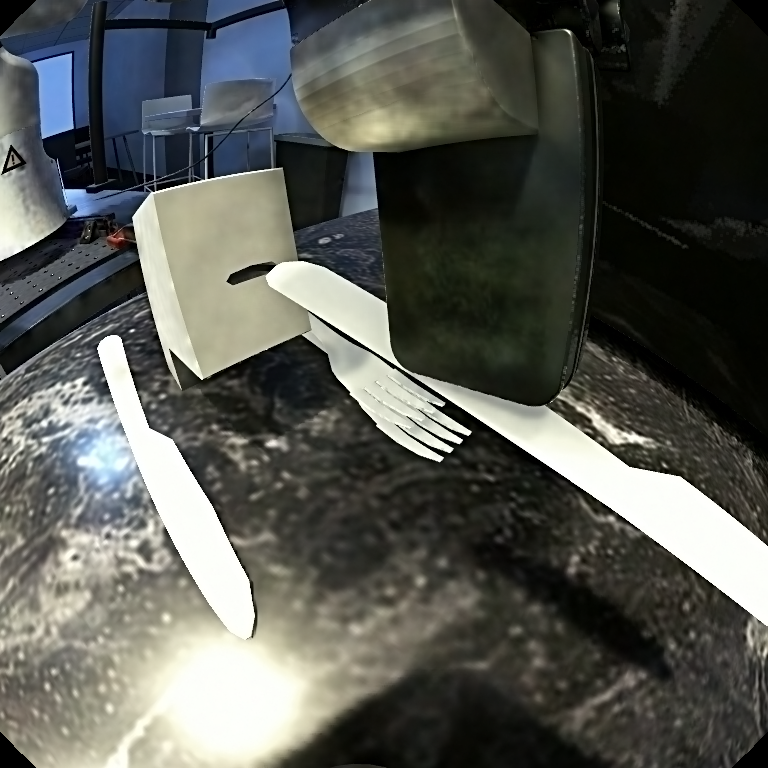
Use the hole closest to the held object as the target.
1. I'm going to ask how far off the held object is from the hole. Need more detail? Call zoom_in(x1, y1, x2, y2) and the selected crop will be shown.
zoom_in(160, 130, 400, 370)
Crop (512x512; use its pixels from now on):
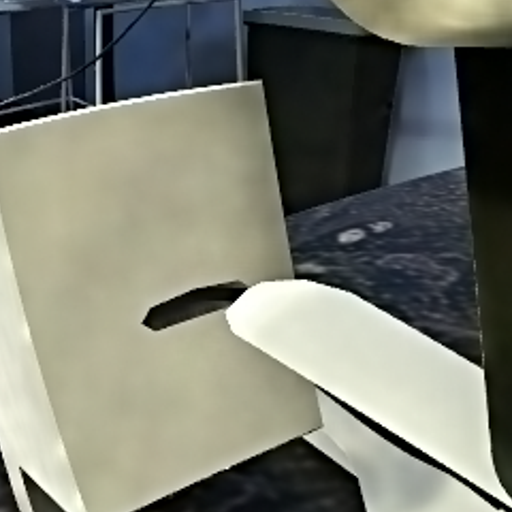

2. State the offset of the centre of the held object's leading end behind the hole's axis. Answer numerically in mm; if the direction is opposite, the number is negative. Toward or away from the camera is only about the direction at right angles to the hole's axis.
-3.5

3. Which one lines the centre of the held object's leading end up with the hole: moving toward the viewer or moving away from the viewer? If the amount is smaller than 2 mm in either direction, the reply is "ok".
away

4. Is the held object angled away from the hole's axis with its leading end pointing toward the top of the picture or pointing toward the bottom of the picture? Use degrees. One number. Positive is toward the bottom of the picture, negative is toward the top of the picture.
-17

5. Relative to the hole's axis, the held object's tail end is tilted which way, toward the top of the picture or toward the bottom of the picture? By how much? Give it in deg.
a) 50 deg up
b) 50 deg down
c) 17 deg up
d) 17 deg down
d

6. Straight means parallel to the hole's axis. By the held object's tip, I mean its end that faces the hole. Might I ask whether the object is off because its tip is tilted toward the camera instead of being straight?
Yes

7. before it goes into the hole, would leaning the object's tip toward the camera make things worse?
yes
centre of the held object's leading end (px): (259, 291)
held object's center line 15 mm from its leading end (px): (371, 353)
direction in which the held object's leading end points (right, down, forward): [-0.76, -0.52, 0.39]
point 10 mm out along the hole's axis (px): (235, 304)
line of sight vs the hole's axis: 25 deg
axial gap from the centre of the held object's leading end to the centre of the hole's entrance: 21.3 mm
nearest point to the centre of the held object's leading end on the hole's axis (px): (290, 308)
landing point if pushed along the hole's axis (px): (171, 289)
